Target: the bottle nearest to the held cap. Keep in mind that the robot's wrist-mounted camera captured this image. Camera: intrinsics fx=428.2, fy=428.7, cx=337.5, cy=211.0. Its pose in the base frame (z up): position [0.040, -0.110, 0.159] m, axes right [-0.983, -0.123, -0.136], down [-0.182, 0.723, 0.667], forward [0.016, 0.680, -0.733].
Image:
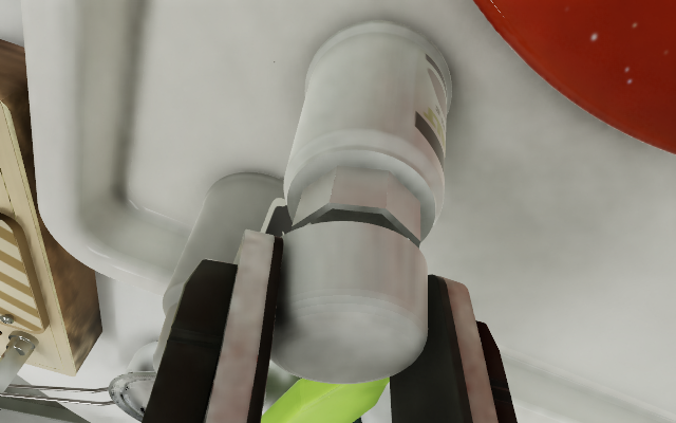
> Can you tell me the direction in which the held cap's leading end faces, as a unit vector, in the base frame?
[0.13, -0.06, -0.99]

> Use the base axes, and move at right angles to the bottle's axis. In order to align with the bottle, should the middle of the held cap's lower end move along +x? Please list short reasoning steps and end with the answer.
Move right ≈ 1.3 mm, along [-1.00, -0.04, 0.00]
Move farther from the camera ≈ -2.2 mm, along [-0.04, 1.00, 0.00]
x: 1.3 × -1.0 + -2.2 × -0.04 = -1.2 mm
=> No

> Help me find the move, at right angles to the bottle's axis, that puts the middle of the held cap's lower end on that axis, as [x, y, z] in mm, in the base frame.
[-1.3, -2.2, 0.0]

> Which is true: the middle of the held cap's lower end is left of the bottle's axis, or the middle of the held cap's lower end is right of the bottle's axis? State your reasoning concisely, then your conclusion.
Leading end at (342, 277), bottle at (353, 251)
Gap along the axis ≈ 4.9 mm
Pushed straight on, it lands at (346, 258)
Its miss has a component of 6.8 px left
Scale that way ≈ 5.03 px/mm
Offset = 6.8 / 5.03 = 1.4 mm
=> Left

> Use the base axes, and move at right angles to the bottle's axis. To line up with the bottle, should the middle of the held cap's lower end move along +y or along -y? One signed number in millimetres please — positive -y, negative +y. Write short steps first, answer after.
Move right ≈ 1.3 mm, along [-1.00, -0.04, 0.00]
Move farther from the camera ≈ -2.2 mm, along [-0.04, 1.00, 0.00]
y: 1.3 × -0.04 + -2.2 × 1.0 = -2.3 mm
=> 2.3

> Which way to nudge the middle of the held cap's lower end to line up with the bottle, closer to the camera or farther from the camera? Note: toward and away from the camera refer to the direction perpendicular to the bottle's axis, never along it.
Closer

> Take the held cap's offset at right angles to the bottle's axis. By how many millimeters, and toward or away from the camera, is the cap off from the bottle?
2.2 mm away from the camera.

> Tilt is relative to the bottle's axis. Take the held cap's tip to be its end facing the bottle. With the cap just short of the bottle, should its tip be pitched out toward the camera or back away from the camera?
Back away from the camera
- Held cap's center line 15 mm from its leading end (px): (342, 351)
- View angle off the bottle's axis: 48°
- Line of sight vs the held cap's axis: 55°
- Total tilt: 8°
